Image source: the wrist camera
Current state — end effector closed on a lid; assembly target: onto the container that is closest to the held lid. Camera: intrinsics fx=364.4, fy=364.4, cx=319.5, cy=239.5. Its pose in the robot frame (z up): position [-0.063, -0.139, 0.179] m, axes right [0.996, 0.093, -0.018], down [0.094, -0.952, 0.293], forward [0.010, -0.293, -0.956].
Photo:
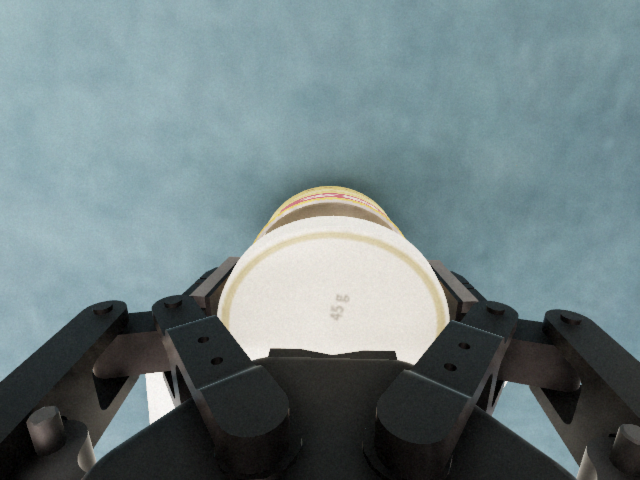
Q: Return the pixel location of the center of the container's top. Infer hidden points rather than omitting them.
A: [330, 282]
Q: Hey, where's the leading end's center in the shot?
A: [332, 317]
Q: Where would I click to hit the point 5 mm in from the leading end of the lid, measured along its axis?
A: [332, 326]
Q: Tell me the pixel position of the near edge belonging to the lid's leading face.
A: [329, 215]
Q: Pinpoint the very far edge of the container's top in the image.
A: [331, 356]
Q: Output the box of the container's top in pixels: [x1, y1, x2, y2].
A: [244, 198, 416, 356]
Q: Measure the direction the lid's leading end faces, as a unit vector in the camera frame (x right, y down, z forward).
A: [0.03, -0.41, 0.91]
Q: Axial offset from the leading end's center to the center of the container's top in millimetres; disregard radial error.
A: 28 mm
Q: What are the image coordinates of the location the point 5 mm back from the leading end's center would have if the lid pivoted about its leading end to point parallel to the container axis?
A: [332, 324]
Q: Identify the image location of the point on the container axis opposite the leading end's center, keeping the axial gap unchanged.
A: [330, 314]
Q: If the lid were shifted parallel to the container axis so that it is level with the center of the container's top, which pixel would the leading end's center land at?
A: [331, 284]
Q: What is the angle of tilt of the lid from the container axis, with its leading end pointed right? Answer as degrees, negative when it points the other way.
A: 1
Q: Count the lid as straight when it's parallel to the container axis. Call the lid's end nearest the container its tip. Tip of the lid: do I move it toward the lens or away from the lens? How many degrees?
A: Away from the lens, 7°
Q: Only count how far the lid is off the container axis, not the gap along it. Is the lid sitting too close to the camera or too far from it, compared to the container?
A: Too far
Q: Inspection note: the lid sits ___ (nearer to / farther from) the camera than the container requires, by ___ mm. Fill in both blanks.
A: Farther from, 1 mm
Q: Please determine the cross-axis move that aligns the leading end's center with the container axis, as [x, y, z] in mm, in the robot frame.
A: [-0.5, 0.9, 0.0]
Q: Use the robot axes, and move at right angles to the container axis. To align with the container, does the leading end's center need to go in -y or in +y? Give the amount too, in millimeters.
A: 1 mm +y
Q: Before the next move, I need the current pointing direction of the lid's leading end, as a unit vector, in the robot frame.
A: [0.00, 0.13, -0.99]
